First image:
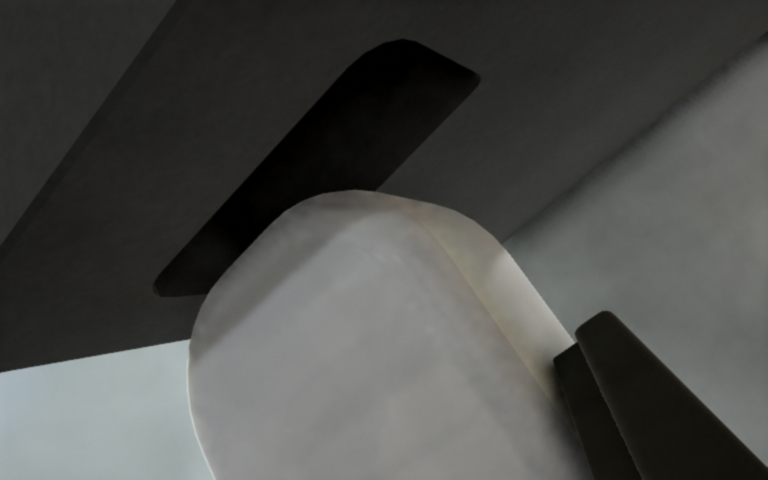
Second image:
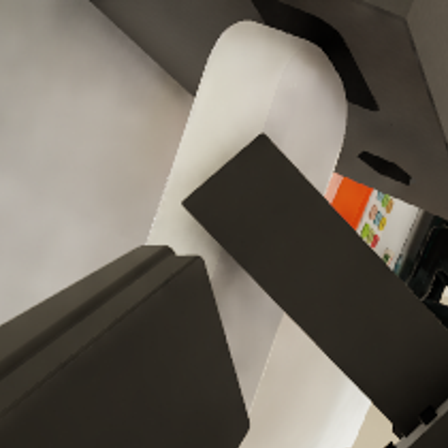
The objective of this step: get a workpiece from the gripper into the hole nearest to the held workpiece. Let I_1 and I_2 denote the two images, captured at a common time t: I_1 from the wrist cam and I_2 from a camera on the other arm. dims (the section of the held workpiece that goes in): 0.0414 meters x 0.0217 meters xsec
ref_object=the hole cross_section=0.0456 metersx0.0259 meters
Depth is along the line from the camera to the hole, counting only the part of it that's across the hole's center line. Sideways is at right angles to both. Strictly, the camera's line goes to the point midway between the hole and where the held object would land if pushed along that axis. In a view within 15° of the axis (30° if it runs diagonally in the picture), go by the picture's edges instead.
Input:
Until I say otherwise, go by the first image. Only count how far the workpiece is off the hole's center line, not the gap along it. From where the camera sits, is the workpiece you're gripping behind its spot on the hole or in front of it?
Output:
Behind
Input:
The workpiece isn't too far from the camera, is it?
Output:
Yes, it is.
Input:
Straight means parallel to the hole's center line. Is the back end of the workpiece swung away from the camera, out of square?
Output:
No
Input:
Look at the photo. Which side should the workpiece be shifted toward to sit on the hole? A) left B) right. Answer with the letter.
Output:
B
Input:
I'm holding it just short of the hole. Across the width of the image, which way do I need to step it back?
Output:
To the right.
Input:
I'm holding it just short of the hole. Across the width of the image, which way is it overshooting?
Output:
To the left.
